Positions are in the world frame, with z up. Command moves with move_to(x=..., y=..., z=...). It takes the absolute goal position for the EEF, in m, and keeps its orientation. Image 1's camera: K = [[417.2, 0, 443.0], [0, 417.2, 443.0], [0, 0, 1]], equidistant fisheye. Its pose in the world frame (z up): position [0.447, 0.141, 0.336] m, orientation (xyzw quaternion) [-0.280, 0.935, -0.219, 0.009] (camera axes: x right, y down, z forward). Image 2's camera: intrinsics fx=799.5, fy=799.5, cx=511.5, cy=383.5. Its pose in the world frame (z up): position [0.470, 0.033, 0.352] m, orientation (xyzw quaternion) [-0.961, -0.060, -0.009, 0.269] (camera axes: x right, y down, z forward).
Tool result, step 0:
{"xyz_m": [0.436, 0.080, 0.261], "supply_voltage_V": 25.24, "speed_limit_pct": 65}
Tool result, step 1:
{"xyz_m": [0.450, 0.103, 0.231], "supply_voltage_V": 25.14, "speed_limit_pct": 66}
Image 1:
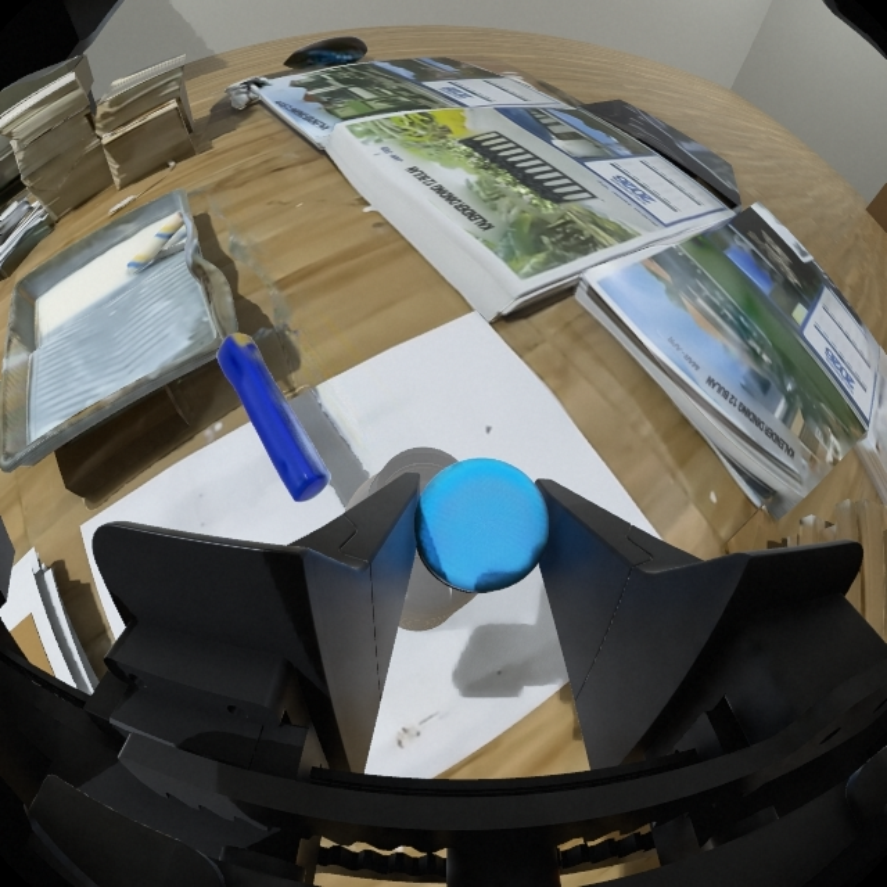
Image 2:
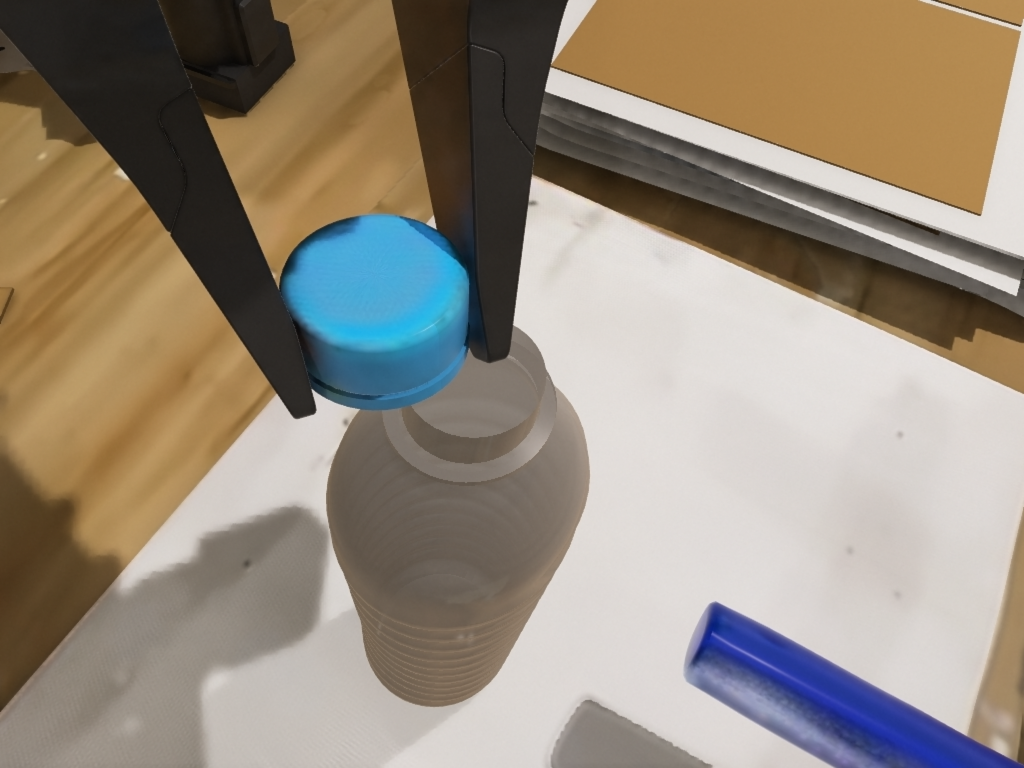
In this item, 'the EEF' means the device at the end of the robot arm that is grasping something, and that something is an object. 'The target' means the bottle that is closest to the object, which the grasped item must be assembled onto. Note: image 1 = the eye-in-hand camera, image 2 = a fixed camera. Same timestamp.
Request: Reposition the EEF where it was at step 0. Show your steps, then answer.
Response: Now at [0.450, 0.103, 0.231]
Move by [-0.014, -0.023, 0.030]
x: 0.450 - 0.014 = 0.436
y: 0.103 - 0.023 = 0.080
z: 0.231 + 0.030 = 0.261
=> move_to(x=0.436, y=0.080, z=0.261)

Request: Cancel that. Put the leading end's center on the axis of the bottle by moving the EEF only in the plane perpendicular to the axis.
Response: move_to(x=0.468, y=0.100, z=0.231)

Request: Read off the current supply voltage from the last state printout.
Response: 25.14 V
